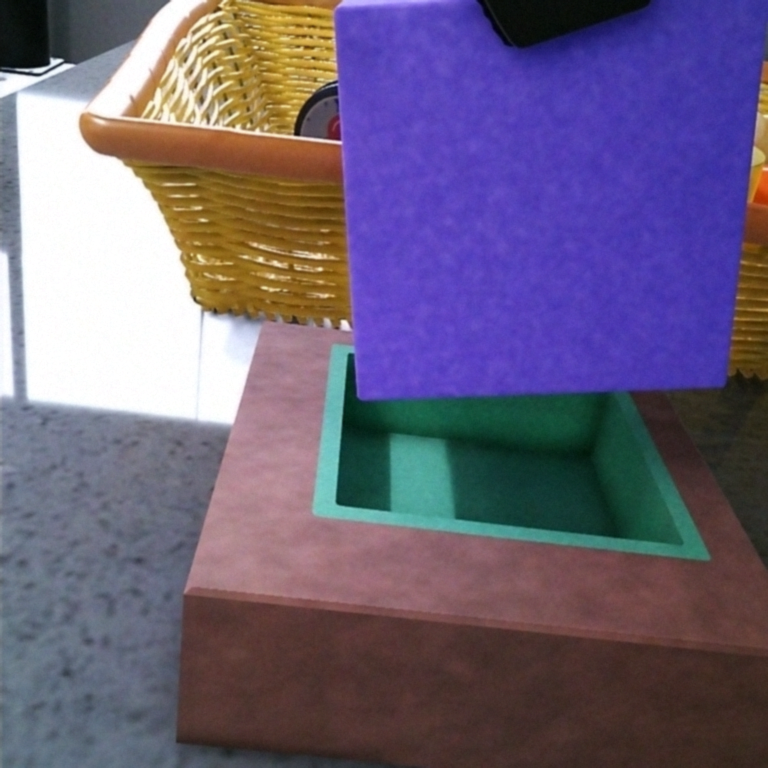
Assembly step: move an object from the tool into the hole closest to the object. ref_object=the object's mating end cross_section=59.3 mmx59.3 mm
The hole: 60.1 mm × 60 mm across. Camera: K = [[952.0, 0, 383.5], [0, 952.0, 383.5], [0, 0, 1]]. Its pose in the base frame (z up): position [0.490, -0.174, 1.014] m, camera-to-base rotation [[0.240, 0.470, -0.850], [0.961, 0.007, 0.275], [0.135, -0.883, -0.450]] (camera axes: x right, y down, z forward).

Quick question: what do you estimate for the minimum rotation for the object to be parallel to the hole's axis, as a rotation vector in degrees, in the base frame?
[-9, 5, 0]
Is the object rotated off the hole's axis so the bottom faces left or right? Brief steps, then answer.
Bottom at (519, 330)
30 mm back along its center line: (521, 171)
If it were straight, that would be at (553, 174)
The difference has a component of 32.5 px left
At about 5.75 px/mm, that's 32.5 / 5.75 = 5.7 mm
Its back end leans asin(5.7 / 30) = 11° that way, so its bottom points right
Answer: Right
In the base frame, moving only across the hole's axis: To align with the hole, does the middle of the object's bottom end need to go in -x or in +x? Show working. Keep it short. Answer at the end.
Move right ≈ -0.4 mm, along [0.44, 0.90, 0.00]
Move away from the camera ≈ -2.9 mm, along [-0.90, 0.44, 0.00]
x: -0.4 × 0.44 + -2.9 × -0.9 = 2.4 mm
Answer: +x
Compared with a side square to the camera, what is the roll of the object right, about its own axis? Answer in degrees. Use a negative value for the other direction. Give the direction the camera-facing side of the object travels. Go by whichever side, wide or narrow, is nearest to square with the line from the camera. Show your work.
Across its bottom, its midline runs from (362, 337) to (677, 324)
Square to the camera, that would run from (364, 330) to (681, 331)
So it's rolled about 7° right
Answer: +7
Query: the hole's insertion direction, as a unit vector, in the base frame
[0.00, 0.00, -1.00]
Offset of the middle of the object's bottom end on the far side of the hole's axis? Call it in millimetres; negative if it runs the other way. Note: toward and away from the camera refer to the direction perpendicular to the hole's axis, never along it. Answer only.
+2.9
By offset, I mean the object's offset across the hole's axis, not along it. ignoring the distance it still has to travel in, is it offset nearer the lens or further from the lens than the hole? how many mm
further from the lens, 2.9 mm
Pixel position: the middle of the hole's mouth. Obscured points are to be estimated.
(494, 436)
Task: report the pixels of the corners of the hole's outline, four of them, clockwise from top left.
(347, 352), (611, 385), (685, 545), (334, 505)
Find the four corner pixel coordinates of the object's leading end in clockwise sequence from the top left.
(366, 287), (640, 276), (727, 389), (357, 404)
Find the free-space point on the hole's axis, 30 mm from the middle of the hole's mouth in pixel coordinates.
(524, 294)
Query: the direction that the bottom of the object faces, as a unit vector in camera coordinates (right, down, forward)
[0.05, 0.91, 0.41]
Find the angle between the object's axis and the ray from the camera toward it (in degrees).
69
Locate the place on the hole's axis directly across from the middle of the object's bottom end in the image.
(515, 336)
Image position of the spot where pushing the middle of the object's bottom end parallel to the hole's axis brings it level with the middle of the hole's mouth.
(497, 429)
